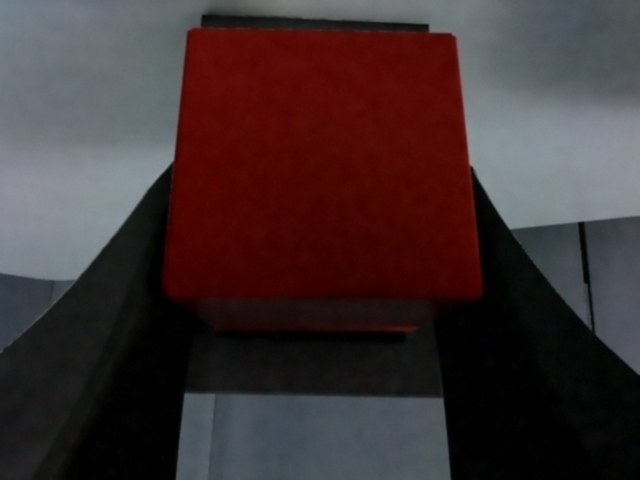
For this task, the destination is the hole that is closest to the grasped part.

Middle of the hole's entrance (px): [313, 246]
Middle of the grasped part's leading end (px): [315, 236]
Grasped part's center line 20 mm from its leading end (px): [317, 209]
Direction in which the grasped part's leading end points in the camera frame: [-0.03, 0.30, 0.95]
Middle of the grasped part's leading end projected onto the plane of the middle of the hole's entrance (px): [315, 244]
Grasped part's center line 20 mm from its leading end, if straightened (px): [318, 215]
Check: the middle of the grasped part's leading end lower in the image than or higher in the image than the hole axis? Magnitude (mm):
1 mm higher
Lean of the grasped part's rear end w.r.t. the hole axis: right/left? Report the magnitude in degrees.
0°
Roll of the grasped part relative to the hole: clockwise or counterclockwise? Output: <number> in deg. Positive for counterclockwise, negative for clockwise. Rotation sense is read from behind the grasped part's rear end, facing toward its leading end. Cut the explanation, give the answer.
1
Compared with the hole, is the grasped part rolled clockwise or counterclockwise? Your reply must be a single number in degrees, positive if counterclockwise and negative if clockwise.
1
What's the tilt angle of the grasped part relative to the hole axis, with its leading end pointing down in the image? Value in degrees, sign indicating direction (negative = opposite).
4
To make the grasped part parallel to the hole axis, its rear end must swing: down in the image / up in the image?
Down
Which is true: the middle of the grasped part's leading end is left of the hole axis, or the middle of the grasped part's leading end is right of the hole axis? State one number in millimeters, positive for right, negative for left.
1
